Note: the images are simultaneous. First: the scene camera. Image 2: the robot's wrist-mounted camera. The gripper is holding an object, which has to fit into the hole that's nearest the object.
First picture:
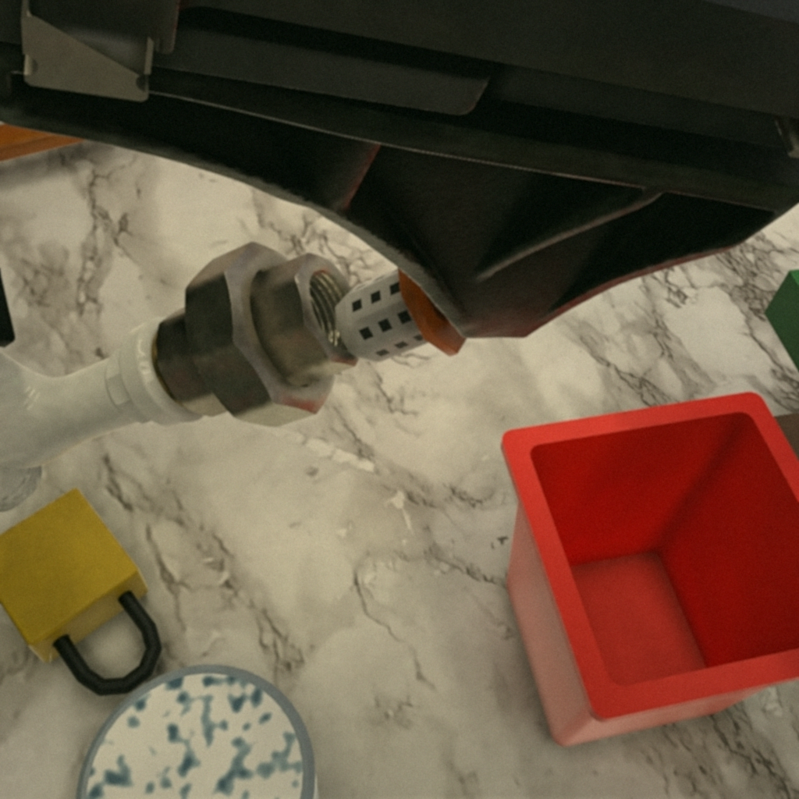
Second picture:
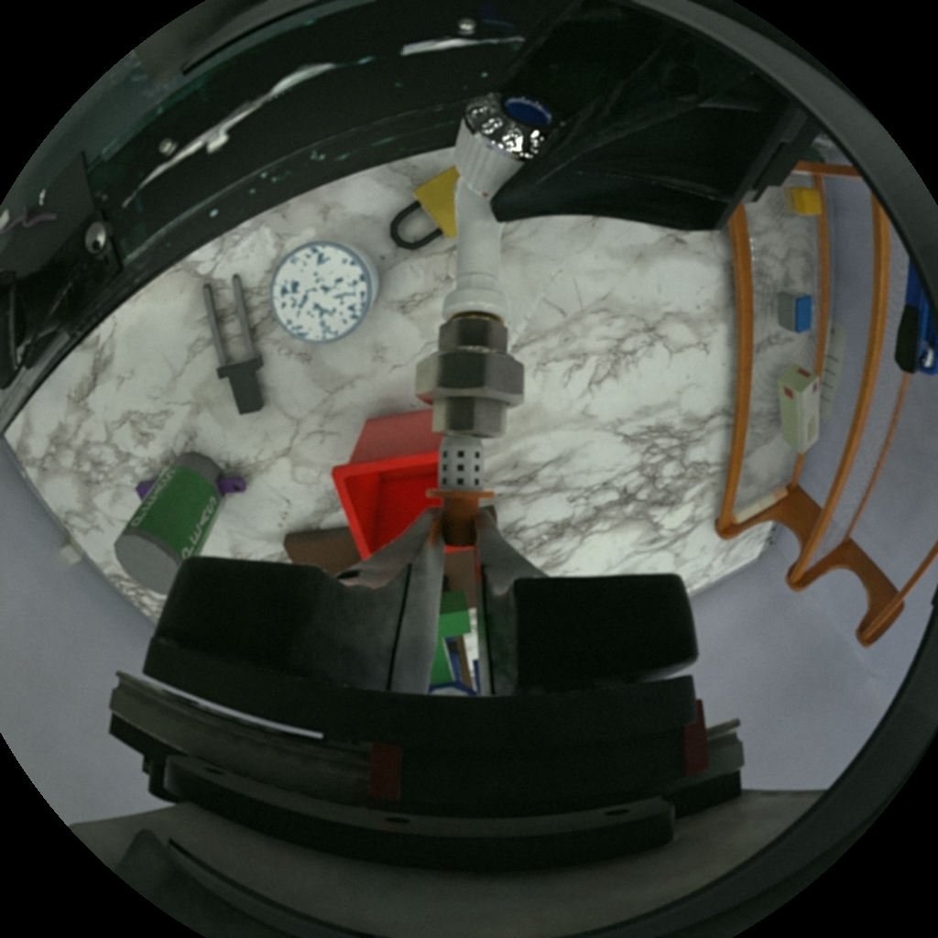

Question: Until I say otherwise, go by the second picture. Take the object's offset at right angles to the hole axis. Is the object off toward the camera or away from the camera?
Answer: away from the camera
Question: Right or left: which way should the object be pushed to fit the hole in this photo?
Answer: It should be pushed to the right.
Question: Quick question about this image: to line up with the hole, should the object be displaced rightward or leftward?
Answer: It should be displaced rightward.
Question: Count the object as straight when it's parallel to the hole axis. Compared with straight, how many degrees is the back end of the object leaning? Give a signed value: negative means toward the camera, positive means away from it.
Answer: -3.2°
